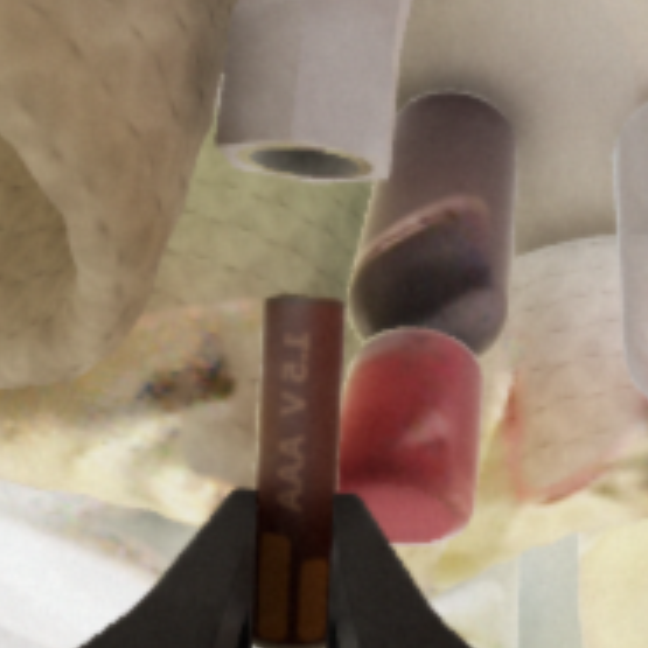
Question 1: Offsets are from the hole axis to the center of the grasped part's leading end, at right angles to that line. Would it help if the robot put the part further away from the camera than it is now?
Yes

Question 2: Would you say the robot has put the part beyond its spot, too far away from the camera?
No

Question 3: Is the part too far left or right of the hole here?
right

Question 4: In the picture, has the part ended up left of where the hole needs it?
No

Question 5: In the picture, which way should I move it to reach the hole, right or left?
left

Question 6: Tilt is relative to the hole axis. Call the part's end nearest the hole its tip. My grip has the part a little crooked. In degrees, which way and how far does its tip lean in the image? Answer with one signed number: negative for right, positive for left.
3.3°

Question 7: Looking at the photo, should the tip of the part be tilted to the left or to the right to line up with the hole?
To the right.

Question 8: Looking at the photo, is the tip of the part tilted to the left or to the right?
To the left.
